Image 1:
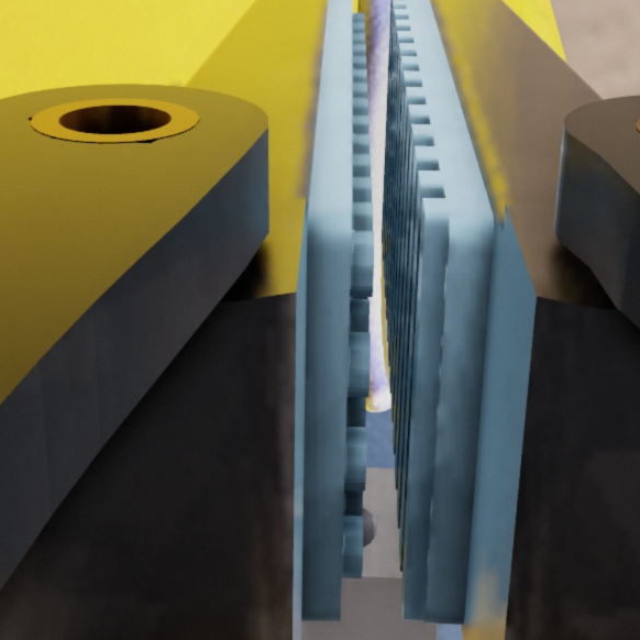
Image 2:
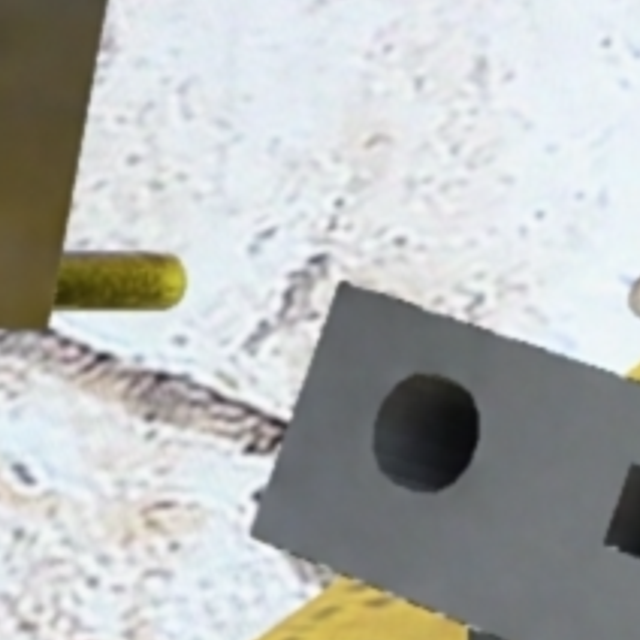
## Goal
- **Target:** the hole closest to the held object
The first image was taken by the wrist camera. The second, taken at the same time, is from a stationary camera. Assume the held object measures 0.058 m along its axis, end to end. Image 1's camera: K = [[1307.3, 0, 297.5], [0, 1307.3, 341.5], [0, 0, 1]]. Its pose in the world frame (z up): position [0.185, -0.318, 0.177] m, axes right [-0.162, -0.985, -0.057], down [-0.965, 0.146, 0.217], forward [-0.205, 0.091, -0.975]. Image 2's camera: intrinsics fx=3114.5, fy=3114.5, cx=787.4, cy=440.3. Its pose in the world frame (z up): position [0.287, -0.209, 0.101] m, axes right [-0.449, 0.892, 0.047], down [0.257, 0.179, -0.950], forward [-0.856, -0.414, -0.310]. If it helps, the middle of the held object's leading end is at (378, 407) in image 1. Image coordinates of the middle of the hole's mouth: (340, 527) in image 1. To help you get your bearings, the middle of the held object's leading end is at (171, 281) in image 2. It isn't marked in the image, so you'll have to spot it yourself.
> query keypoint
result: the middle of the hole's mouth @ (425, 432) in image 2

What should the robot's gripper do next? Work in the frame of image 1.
Tilt the held object's back end 12 degrees nearer to the camera, pivoting on its leading end. Shift the held object 4.3 mm to the left and 4.1 mm further from the camera. Then slide it straight in.
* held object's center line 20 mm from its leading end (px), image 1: (375, 213)
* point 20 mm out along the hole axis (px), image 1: (333, 385)
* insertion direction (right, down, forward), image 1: [0.06, 0.80, 0.60]
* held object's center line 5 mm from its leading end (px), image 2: (106, 278)
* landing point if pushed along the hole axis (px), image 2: (388, 355)
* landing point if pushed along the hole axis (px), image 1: (381, 553)
